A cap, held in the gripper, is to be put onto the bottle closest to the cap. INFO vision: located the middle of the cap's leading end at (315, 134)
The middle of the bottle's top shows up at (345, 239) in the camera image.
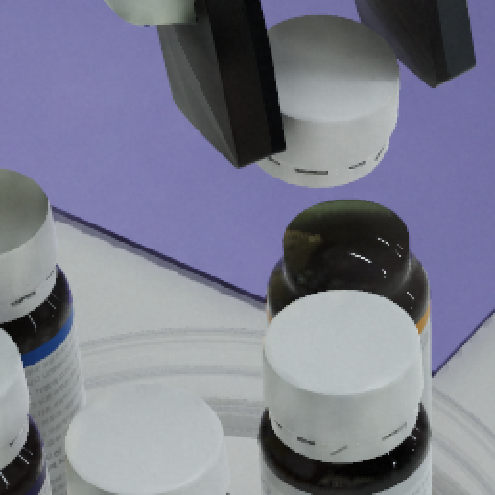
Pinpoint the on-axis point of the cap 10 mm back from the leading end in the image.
(320, 84)

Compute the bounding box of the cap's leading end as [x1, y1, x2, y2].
[242, 82, 389, 188]

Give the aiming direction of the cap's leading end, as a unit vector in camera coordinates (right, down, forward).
[0.04, 0.61, 0.79]

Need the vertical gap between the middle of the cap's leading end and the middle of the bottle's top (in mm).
18.4 mm

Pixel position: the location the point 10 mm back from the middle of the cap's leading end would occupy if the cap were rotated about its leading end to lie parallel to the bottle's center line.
(313, 78)

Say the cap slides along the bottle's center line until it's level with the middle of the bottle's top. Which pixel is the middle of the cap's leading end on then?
(319, 232)

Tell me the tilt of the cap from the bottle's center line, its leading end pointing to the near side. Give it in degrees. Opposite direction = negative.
-8

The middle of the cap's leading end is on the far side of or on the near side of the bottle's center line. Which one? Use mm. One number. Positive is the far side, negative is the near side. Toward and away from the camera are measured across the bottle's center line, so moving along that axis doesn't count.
1.9

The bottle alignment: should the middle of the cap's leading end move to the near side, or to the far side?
near side
